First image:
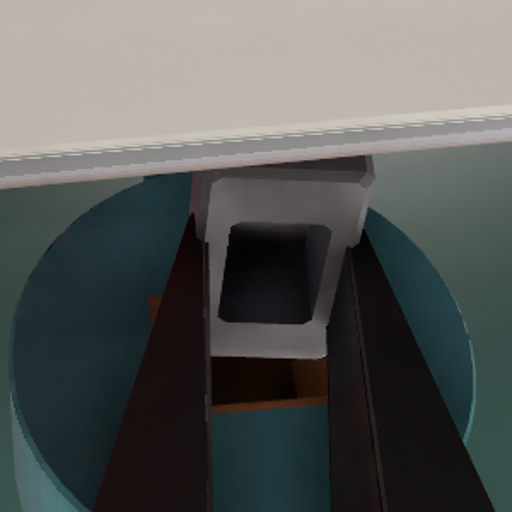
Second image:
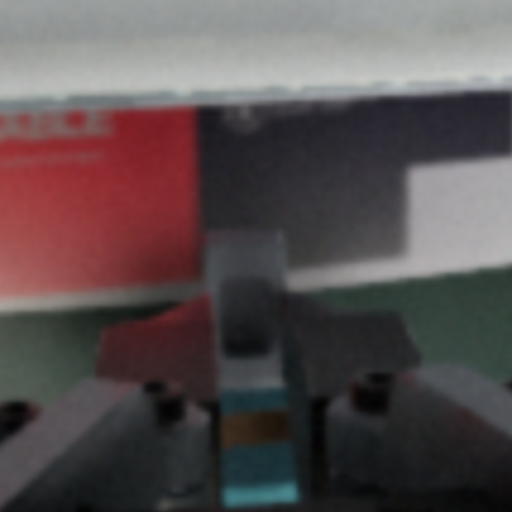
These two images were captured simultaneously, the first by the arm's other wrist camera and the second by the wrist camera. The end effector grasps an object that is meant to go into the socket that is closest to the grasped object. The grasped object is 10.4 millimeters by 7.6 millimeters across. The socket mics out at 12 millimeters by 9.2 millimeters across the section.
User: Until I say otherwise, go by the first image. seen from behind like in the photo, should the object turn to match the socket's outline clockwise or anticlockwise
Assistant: anticlockwise

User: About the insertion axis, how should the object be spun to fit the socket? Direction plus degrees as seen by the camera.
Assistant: CCW 7°

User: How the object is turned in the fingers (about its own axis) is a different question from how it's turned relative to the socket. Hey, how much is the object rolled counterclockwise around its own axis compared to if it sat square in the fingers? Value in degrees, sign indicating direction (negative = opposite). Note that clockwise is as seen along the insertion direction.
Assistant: 1

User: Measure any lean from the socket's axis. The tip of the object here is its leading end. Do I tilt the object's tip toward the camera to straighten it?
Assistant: No.

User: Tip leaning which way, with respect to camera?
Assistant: Toward the camera.

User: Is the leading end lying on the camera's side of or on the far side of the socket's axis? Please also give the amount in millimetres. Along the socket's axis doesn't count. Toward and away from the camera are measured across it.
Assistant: camera's side, 1.9 mm

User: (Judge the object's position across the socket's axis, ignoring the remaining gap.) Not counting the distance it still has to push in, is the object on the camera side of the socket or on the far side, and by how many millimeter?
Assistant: On the camera side, 1.9 mm.

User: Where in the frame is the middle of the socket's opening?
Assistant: (245, 349)

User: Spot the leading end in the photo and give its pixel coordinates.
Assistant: (254, 317)

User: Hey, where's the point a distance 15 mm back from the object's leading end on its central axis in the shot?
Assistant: (279, 178)

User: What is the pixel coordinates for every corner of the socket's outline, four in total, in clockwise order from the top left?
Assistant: (160, 304), (310, 293), (332, 395), (175, 408)

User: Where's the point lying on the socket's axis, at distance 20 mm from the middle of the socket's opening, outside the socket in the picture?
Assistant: (276, 193)

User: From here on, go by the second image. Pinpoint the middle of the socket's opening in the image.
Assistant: (248, 428)

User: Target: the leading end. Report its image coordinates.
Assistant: (246, 381)

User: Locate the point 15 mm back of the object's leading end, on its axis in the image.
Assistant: (243, 270)

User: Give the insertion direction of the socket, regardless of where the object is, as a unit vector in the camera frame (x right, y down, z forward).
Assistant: [0.03, 0.99, 0.14]

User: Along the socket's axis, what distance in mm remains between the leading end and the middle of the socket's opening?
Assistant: 7.7 mm

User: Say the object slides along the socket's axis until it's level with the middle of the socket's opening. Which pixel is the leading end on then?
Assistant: (247, 434)

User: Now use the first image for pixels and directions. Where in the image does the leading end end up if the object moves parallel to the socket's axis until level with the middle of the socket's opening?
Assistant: (243, 370)

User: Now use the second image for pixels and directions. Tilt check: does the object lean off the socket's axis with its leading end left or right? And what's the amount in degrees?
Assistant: 0 degrees
